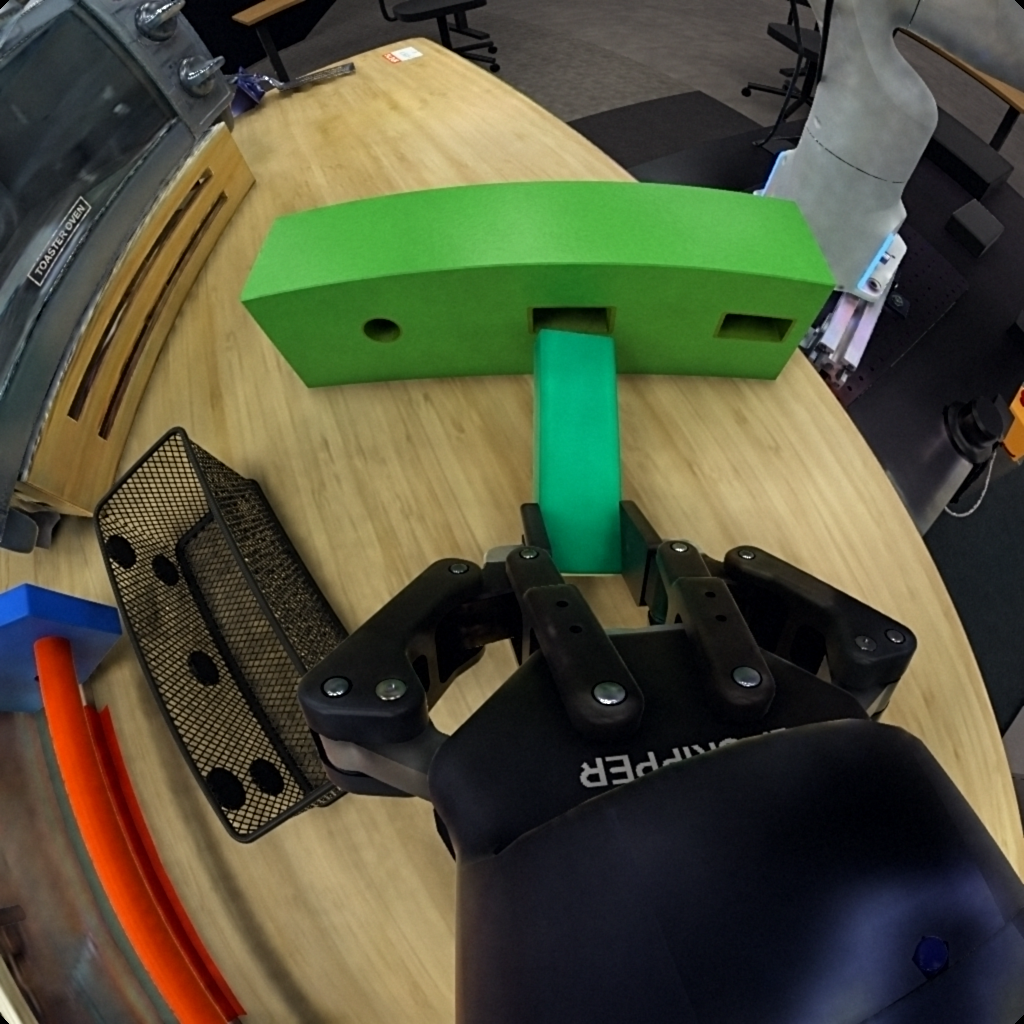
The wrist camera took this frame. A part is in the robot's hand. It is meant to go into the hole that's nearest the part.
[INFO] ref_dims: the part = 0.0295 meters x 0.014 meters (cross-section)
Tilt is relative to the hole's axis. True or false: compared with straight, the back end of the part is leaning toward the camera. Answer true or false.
false
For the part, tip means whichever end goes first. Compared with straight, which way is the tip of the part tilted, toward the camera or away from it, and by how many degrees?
Toward the camera, 8°
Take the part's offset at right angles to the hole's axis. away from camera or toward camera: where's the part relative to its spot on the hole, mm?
away from camera, 1.9 mm
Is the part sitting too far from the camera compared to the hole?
Yes
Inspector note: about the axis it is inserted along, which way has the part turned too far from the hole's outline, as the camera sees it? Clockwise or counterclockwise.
clockwise
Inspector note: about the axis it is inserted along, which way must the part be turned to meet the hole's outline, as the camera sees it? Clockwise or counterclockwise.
counterclockwise
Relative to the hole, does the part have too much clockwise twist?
Yes.
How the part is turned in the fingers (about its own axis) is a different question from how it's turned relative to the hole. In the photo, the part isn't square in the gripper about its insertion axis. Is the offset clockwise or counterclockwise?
Clockwise
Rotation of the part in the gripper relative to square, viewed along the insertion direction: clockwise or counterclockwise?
Clockwise
